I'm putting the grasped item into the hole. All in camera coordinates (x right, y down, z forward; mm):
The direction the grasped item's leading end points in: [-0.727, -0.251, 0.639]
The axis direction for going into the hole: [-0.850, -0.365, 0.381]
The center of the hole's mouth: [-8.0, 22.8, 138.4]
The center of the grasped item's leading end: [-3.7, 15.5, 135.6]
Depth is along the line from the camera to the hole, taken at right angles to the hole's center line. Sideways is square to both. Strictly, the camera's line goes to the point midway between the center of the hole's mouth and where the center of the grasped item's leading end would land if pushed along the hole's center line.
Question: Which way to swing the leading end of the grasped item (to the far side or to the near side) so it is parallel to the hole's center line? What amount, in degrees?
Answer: Near side, 18°

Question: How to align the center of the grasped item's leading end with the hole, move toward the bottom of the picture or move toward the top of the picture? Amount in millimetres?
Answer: Down, 8.0 mm

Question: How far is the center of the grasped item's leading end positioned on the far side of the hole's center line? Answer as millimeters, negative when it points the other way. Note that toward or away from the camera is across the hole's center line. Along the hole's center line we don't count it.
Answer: -3.4

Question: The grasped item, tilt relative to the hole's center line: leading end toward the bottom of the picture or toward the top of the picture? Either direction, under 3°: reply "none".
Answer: none
